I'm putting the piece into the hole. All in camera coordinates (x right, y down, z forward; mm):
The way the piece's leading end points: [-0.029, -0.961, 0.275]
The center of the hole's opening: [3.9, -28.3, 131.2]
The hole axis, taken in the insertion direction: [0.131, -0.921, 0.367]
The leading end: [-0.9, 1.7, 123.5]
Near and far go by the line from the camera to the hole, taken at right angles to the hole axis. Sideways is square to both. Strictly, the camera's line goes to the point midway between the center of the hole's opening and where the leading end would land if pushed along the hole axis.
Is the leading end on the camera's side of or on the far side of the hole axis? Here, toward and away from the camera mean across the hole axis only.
Far side

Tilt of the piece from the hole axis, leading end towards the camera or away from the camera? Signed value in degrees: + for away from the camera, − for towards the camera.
-5

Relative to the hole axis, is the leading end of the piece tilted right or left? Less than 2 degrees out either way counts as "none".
Left
